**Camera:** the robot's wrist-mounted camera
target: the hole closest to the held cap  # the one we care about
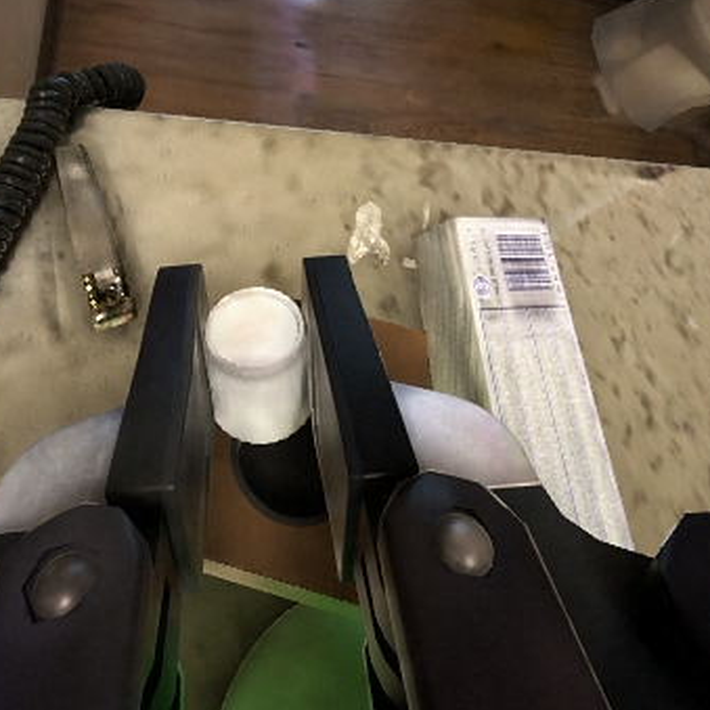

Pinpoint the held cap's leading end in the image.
(261, 391)
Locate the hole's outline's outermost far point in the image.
(311, 393)
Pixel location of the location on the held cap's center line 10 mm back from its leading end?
(258, 360)
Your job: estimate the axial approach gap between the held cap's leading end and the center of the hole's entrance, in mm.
5.9
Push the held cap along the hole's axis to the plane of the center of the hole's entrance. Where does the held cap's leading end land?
(259, 403)
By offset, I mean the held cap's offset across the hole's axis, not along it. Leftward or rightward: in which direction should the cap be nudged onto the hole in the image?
Rightward
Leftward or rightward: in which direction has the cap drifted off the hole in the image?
Leftward
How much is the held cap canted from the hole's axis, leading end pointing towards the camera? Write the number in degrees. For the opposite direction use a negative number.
3
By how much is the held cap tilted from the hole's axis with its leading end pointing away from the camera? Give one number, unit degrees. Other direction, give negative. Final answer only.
-3
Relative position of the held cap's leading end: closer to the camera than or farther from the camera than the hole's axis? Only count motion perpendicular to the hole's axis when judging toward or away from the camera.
farther
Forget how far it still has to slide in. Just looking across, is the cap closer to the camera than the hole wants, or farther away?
farther away
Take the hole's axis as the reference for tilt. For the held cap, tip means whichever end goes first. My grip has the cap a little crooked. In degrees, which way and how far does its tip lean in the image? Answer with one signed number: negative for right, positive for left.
-8°
